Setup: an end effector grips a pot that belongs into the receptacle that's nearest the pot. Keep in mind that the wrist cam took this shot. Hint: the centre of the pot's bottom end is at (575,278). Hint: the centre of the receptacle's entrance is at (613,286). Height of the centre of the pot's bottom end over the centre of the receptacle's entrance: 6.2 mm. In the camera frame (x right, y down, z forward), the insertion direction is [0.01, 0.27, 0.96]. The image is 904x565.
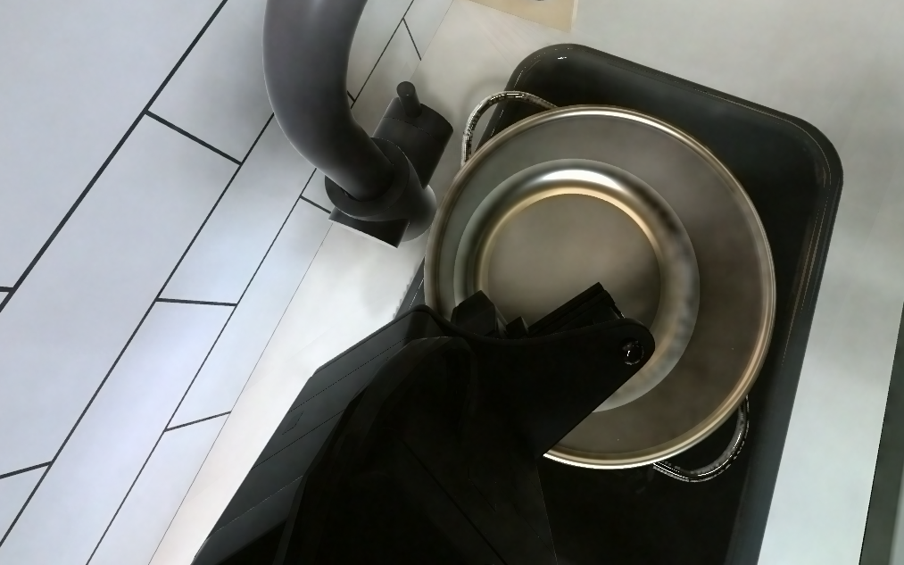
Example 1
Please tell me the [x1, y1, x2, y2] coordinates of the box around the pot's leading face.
[470, 178, 675, 390]

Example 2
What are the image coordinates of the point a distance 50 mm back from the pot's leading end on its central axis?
(606,269)

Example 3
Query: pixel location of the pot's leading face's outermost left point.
(470,277)

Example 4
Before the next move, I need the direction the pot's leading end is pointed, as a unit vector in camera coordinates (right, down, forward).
[-0.11, 0.22, 0.97]

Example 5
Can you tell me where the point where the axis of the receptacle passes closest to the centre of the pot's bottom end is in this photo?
(615,285)

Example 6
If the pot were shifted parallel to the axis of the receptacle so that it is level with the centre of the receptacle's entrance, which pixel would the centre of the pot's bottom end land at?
(574,279)

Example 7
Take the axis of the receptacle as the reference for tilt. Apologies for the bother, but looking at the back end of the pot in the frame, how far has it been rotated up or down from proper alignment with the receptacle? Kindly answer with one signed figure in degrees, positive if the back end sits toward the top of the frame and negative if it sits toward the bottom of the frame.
-2°

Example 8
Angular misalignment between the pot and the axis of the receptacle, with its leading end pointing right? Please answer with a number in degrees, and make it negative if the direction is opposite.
-7

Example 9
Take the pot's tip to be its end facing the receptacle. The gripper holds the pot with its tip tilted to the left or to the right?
The tip is tilted to the left.

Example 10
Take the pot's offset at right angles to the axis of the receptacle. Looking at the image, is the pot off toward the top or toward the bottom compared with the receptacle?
It's off toward the top of the image.

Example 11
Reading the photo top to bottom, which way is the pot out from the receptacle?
Toward the top

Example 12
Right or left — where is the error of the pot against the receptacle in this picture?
Left

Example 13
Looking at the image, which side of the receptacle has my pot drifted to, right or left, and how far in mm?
Left, 18.1 mm
